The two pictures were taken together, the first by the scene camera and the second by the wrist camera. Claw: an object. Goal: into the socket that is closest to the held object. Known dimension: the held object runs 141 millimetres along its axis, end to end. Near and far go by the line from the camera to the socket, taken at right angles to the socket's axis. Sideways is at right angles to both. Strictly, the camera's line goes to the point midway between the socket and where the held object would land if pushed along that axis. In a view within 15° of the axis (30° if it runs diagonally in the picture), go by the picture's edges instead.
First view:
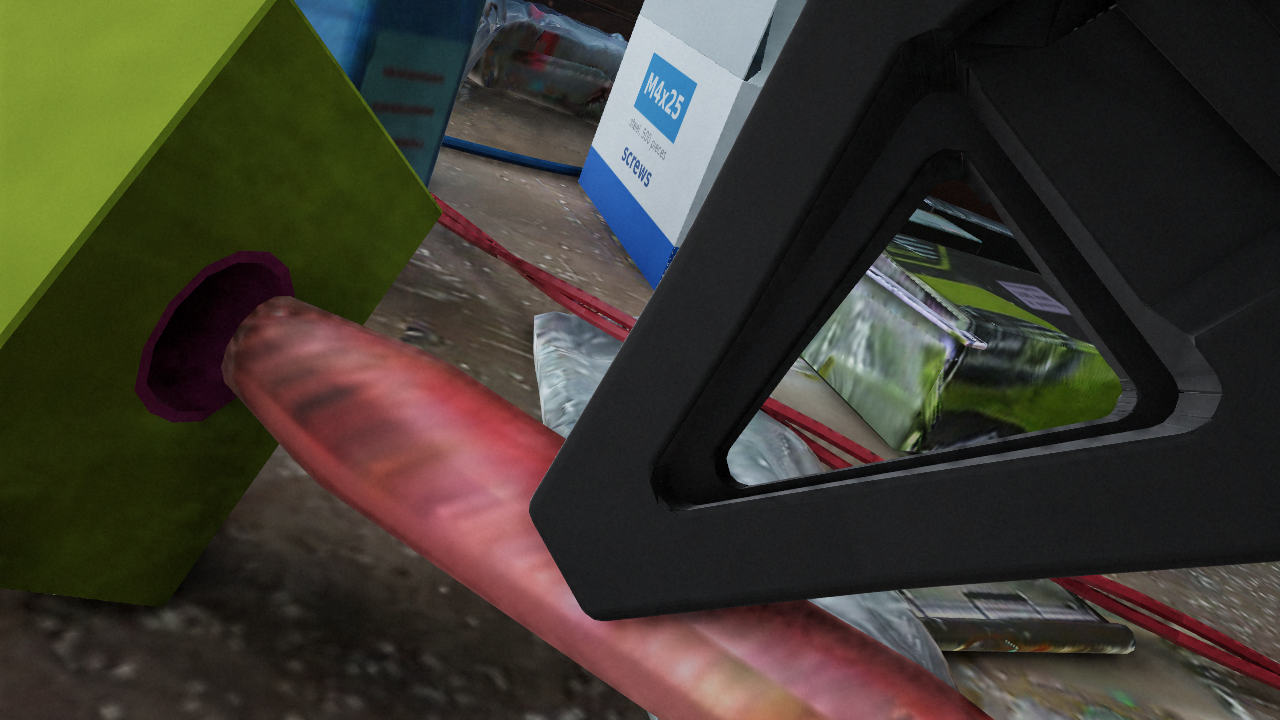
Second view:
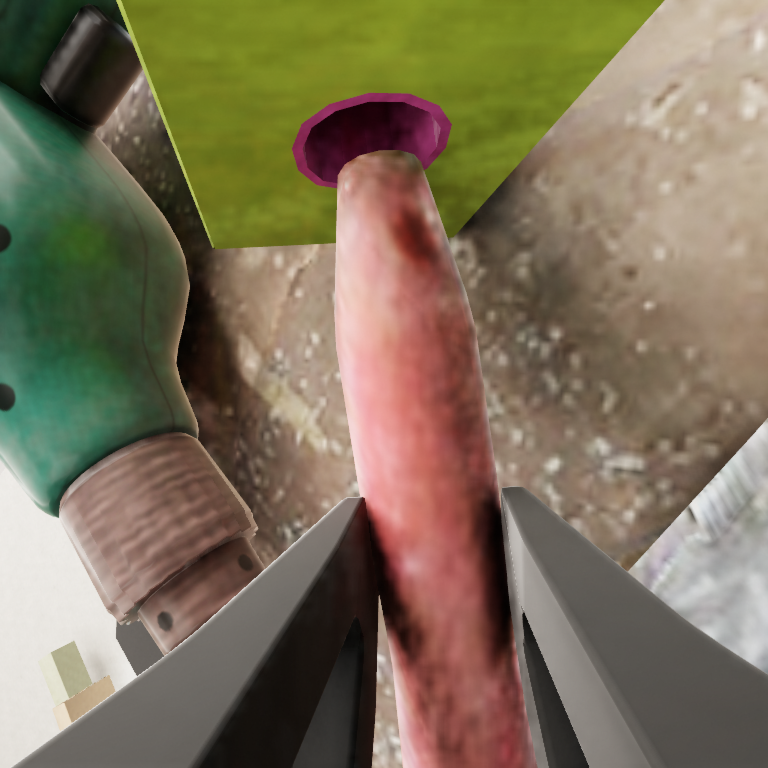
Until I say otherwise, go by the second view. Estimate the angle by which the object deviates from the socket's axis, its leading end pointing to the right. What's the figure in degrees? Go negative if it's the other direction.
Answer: -1

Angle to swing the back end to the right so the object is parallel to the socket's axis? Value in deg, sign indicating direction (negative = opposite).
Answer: -1

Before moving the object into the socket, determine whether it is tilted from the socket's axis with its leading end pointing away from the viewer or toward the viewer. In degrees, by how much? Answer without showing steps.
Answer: 1° toward

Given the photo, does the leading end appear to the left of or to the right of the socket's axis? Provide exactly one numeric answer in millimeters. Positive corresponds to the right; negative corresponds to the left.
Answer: 1

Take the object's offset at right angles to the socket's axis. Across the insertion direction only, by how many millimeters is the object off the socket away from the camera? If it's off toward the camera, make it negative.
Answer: -2 mm

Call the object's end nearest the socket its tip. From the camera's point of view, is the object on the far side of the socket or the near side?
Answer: The near side
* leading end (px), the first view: [262, 342]
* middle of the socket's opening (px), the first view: [220, 338]
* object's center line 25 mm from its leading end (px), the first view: [411, 441]
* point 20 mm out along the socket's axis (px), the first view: [337, 412]
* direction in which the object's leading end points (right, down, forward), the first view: [-0.83, -0.49, 0.26]
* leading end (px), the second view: [378, 175]
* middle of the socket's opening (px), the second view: [370, 149]
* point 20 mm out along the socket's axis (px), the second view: [387, 278]
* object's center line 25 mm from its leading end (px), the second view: [402, 343]
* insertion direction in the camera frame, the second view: [-0.13, -0.99, 0.06]
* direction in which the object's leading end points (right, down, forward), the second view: [-0.14, -0.99, 0.04]
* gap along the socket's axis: 5 mm
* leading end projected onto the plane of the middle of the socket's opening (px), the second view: [374, 140]
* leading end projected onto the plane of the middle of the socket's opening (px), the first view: [232, 323]
